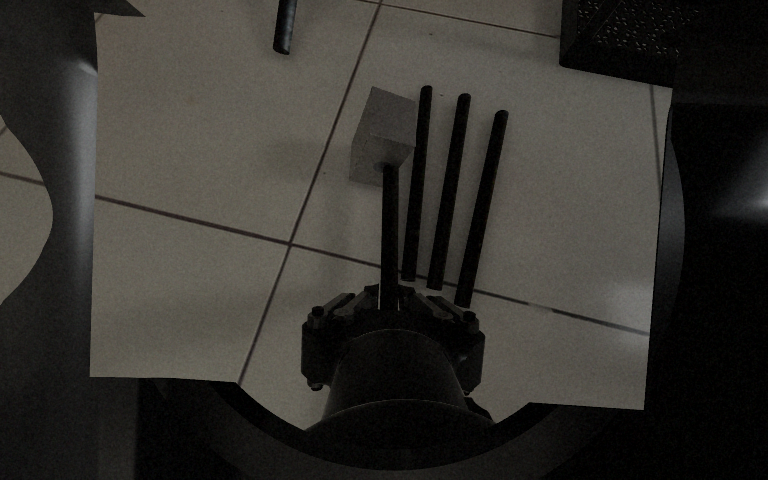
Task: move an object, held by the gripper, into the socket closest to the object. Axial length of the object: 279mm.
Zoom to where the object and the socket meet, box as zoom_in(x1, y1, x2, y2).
zoom_in(330, 130, 430, 230)
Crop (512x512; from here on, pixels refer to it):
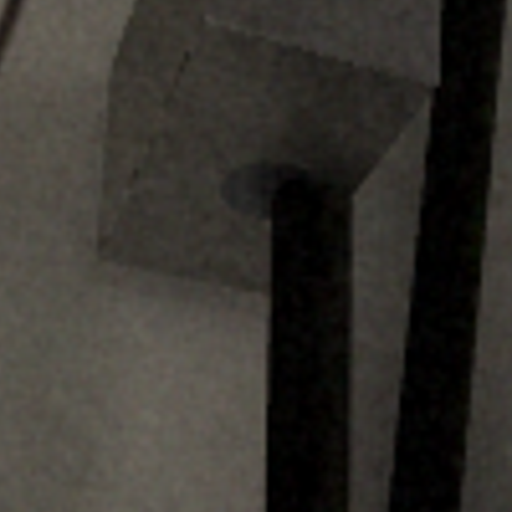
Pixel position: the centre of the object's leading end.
(312, 199)
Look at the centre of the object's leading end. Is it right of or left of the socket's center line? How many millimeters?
Right, 9.3 mm
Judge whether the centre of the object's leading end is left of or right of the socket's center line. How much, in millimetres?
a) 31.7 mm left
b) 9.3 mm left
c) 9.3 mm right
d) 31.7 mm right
c
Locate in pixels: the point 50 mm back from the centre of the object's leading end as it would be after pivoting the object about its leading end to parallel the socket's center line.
(308, 407)
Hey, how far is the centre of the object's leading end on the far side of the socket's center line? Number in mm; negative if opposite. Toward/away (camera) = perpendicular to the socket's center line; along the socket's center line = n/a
-0.3
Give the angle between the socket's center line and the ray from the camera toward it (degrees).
57°
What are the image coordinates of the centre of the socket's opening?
(271, 190)
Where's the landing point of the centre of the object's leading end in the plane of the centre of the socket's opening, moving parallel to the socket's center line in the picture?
(313, 191)
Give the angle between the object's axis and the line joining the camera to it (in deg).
57°
